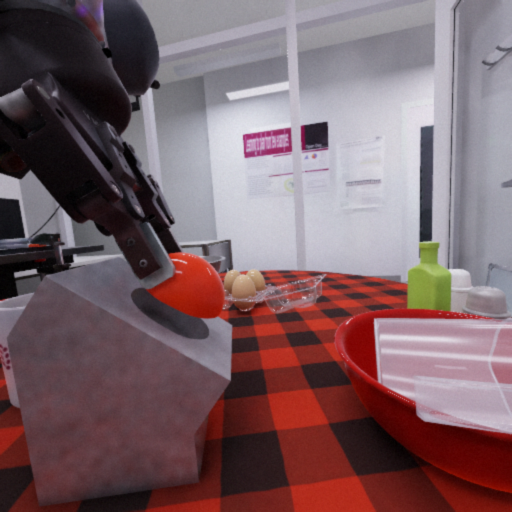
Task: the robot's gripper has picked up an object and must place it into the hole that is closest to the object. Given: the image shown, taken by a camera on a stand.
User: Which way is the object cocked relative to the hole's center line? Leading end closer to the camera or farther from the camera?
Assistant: Farther
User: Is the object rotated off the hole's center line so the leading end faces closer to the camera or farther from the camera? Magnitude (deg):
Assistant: 6.8 degrees farther
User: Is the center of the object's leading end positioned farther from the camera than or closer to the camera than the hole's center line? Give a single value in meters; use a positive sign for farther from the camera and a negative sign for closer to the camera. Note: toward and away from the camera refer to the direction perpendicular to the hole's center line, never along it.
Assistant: -0.0018
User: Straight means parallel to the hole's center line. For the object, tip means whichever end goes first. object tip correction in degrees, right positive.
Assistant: -4.2
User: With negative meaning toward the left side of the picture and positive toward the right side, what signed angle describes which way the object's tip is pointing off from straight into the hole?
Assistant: +4.2°
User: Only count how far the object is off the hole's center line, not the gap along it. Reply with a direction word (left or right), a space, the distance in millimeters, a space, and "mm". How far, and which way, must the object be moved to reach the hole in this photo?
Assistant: right 1.5 mm
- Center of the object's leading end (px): [181, 294]
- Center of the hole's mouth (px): [172, 313]
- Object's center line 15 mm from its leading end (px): [191, 277]
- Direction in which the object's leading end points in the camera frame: [-0.50, 0.85, 0.18]
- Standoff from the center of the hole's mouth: 0.0156 m
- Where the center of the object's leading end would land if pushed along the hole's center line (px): [169, 312]
